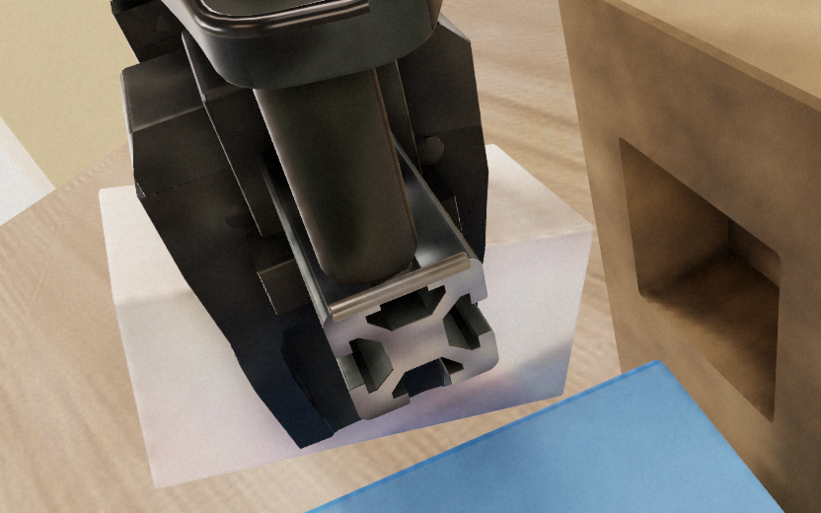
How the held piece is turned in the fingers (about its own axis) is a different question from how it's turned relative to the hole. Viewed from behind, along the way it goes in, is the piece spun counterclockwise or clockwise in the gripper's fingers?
counterclockwise
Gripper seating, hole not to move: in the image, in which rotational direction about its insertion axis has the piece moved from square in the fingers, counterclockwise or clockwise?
Counterclockwise
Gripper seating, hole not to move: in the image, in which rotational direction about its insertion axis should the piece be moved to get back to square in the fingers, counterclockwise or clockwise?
Clockwise
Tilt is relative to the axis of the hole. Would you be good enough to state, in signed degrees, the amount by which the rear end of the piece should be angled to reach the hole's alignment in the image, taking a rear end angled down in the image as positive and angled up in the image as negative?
+13.6°
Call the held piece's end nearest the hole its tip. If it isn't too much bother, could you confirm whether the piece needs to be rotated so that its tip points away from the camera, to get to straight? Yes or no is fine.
No
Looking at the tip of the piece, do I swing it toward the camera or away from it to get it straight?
Toward
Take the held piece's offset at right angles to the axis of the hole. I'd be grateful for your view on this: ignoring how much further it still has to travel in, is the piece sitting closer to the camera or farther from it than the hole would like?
farther
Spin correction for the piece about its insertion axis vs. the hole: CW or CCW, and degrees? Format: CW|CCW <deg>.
CW 2.4
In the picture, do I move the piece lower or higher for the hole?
Move it lower in the picture.
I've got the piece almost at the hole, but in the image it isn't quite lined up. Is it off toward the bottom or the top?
top
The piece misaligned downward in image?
No
